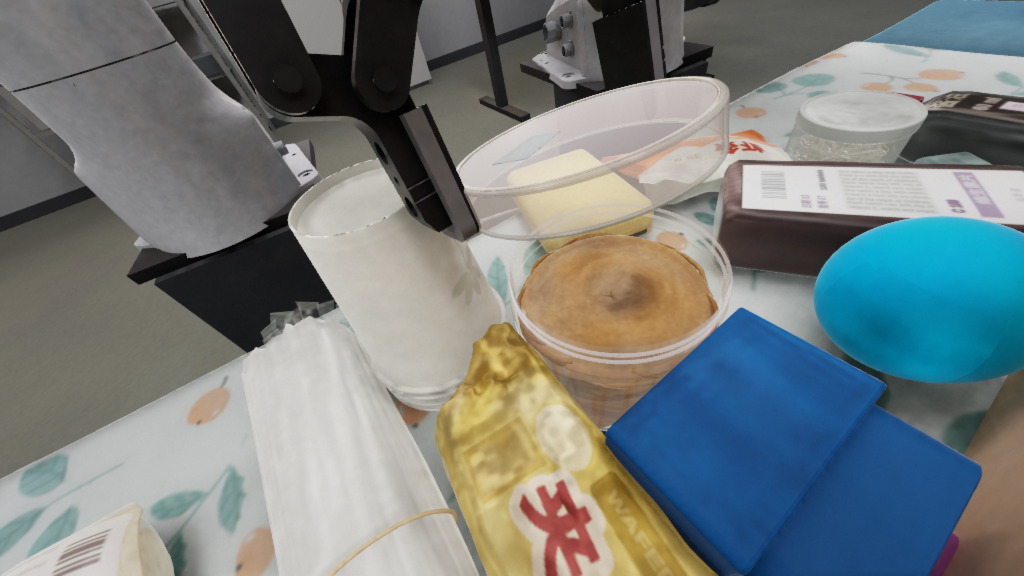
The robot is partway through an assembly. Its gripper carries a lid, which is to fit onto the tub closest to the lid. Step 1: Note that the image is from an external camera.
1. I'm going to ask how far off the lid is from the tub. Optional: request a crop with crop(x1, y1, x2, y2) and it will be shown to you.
crop(350, 0, 870, 520)
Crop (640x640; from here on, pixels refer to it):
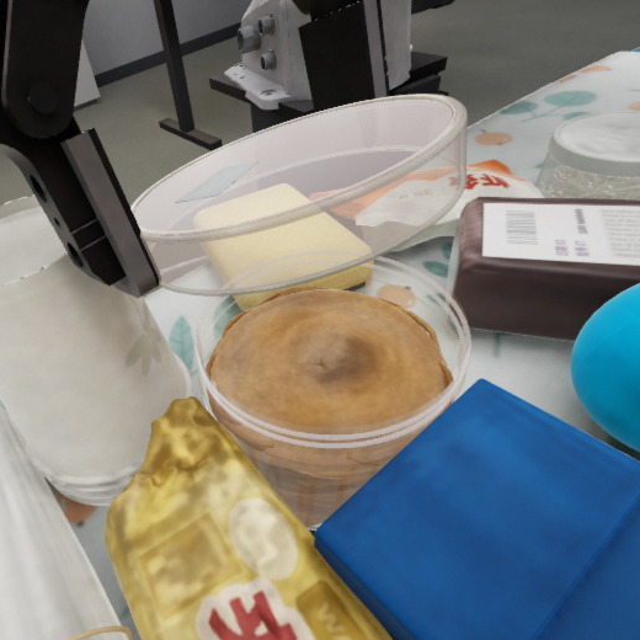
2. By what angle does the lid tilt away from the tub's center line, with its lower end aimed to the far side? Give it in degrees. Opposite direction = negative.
-9
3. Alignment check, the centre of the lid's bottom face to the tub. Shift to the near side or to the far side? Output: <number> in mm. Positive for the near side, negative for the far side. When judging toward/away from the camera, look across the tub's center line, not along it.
10
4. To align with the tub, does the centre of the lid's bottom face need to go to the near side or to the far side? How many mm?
10 mm to the near side
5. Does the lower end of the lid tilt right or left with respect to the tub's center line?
Right
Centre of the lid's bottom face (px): (286, 212)
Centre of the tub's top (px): (321, 325)
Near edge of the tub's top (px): (326, 439)
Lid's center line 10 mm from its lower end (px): (278, 175)
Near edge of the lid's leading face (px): (274, 291)
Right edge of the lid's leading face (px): (461, 165)
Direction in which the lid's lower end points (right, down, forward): [0.33, 0.77, 0.55]
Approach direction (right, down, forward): [0.19, 0.67, 0.72]
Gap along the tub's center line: 34 mm
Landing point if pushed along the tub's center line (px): (290, 305)
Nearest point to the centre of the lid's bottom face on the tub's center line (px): (324, 229)
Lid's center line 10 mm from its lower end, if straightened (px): (285, 176)
